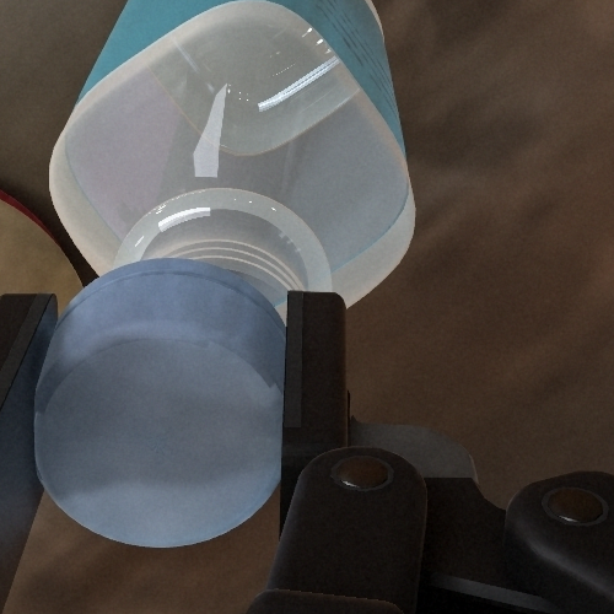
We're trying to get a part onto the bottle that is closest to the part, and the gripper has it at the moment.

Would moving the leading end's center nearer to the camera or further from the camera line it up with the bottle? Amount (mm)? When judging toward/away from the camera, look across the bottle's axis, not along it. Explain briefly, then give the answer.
Leading end at (171, 366), bottle at (213, 351)
Gap along the axis ≈ 9.5 mm
Pushed straight on, it lands at (179, 327)
Its miss has a component of 18.9 px nearer to the camera
Scale that way ≈ 6.7 px/mm
Offset = 18.9 / 6.7 = 2.8 mm
=> further, 2.8 mm
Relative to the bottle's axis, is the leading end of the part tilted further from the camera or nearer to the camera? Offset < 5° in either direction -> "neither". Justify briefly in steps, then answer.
If it were straight, the part would be seen about 32° from end-on
It's seen about 33° from end-on
Its back end leans 33 - 32 = 1° further from the camera, so its leading end points nearer to the camera
=> neither
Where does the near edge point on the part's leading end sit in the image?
(189, 256)
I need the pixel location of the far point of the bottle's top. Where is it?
(199, 438)
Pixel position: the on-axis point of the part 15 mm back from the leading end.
(160, 439)
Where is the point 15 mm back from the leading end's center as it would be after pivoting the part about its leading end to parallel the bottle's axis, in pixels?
(158, 437)
